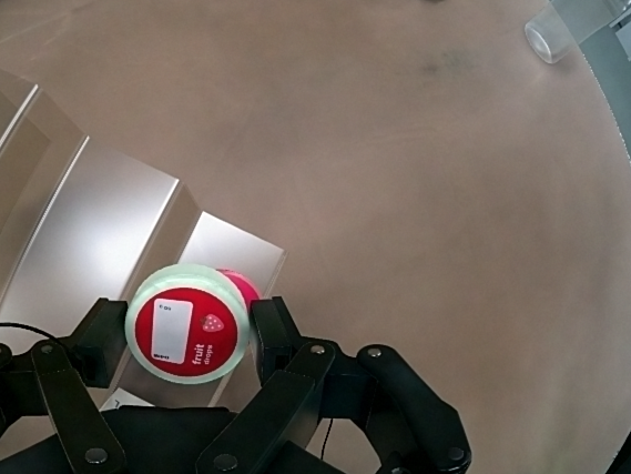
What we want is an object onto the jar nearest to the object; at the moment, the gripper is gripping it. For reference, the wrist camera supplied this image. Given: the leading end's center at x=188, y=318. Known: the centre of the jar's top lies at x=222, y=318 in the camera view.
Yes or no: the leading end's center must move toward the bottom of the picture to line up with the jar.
yes
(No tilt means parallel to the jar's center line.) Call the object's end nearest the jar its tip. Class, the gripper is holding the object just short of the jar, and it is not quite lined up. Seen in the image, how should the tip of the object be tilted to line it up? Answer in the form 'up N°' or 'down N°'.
down 18°
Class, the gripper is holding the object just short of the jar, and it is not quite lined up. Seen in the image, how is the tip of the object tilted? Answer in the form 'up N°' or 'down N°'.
up 18°
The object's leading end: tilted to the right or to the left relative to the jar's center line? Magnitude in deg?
1° right
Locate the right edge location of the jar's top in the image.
x=268, y=317
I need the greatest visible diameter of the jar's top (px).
93
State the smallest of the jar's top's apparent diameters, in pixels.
90
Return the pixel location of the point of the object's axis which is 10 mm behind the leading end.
x=187, y=327
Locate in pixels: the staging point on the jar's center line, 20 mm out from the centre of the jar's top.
x=224, y=324
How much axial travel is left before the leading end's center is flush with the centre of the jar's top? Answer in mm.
Can't tell exactly when looking along the axis: probably 1 to 20 mm. A side view would help.
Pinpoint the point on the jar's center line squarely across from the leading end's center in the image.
x=223, y=321
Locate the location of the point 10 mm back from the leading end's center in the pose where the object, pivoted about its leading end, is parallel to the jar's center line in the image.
x=188, y=320
